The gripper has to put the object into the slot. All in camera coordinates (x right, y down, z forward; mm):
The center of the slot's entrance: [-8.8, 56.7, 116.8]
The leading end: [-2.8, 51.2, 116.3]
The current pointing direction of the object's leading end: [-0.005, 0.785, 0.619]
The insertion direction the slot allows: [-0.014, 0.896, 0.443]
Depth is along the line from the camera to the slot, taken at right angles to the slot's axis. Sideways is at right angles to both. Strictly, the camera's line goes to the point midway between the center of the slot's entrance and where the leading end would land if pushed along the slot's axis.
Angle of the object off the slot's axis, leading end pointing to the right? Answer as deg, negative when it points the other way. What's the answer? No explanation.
1

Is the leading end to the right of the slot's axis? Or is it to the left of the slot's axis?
Right

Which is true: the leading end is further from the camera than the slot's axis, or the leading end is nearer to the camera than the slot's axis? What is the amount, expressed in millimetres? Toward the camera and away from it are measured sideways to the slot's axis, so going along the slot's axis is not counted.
2 mm further

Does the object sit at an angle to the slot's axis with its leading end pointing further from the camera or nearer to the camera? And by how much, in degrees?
12° further
